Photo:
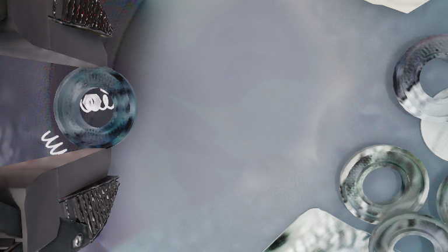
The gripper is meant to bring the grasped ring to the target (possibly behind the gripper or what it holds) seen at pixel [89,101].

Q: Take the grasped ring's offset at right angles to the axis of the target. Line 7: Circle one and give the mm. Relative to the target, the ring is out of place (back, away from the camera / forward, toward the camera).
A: Forward, toward the camera, 8 mm
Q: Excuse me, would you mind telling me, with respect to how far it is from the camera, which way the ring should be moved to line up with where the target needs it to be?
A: Farther from the camera
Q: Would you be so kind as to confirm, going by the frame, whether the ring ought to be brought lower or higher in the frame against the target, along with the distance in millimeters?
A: Higher, 4 mm
